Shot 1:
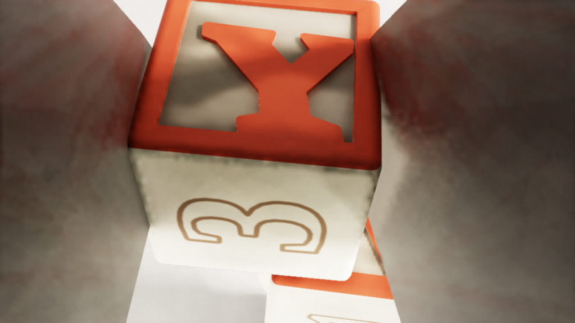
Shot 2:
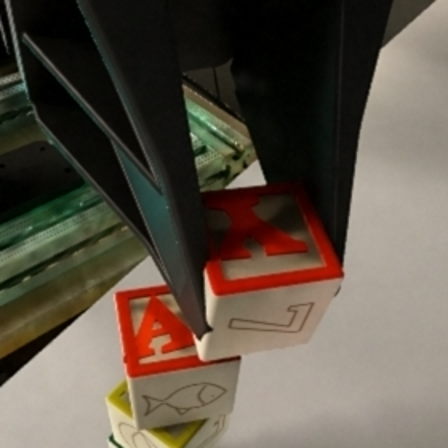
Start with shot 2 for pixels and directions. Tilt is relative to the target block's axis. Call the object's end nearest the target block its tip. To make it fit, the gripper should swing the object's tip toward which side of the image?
Right
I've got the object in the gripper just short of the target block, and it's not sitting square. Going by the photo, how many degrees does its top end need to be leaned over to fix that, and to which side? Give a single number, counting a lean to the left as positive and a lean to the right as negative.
4°
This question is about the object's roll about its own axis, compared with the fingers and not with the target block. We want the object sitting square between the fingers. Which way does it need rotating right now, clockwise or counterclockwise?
It needs rotating counterclockwise, by 7°.
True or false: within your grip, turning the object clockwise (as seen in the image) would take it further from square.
True
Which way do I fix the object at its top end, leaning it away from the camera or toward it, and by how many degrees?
Away from the camera, 6°
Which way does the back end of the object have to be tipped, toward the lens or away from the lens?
Away from the lens
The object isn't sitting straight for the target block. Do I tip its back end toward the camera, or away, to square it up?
Away
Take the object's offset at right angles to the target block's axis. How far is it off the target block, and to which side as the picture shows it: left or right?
17.6 mm to the right
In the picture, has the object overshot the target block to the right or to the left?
It has overshot to the right.
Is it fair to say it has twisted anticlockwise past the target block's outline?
Yes
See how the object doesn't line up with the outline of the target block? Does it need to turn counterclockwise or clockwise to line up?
clockwise
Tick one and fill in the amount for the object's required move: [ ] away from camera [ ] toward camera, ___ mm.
Toward camera, 5.6 mm
